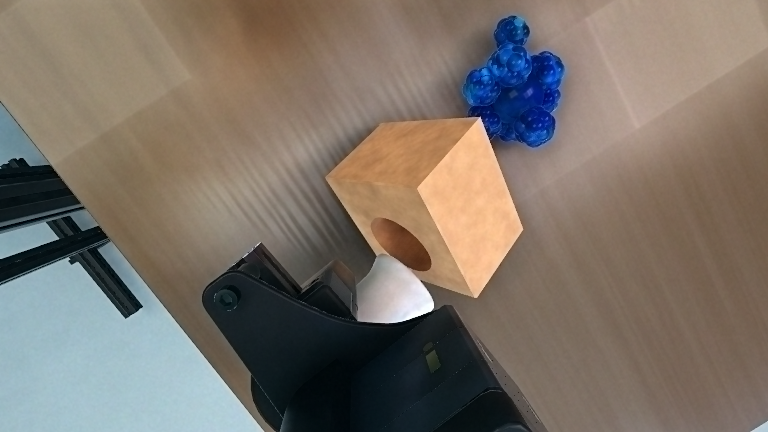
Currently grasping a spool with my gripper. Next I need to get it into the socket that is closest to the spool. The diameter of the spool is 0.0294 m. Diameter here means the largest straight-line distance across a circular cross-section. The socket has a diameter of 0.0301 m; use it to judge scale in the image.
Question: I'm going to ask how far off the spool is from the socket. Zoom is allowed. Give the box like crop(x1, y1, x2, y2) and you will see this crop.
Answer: crop(330, 180, 510, 360)
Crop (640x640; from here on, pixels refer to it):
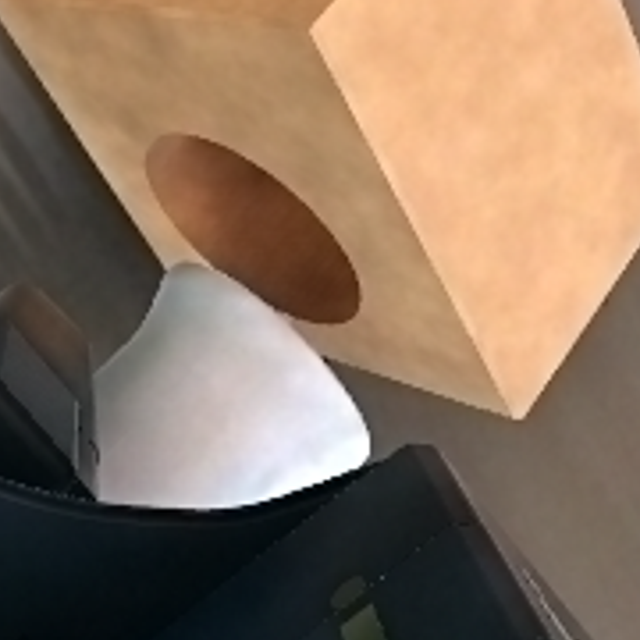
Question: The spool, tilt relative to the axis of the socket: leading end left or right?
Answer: Right
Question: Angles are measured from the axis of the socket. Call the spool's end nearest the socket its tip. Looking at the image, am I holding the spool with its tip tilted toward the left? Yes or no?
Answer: No
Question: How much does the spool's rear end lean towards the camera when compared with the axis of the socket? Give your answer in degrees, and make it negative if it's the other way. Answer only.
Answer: -4
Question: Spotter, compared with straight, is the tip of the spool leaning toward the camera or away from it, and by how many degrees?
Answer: Toward the camera, 4°
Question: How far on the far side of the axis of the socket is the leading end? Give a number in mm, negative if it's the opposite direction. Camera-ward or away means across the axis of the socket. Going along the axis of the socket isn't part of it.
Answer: 0.2
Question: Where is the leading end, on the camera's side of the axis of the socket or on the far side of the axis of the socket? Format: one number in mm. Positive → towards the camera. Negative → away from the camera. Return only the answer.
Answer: -0.2
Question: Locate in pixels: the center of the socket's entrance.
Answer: (249, 231)
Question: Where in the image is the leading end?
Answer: (268, 360)
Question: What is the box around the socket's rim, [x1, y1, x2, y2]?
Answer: [144, 133, 360, 324]
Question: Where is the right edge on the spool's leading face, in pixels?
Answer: (365, 458)
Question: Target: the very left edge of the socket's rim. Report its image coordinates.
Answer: (146, 147)
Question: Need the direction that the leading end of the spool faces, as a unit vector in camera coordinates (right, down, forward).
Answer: [0.69, -0.63, 0.35]
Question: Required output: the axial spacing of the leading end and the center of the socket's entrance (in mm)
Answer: 10.3
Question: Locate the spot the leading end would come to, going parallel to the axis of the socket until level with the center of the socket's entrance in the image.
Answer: (322, 292)
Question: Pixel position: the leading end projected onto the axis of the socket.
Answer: (194, 297)
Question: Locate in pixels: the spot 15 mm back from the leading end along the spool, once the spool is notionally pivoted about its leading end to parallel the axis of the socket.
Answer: (185, 465)
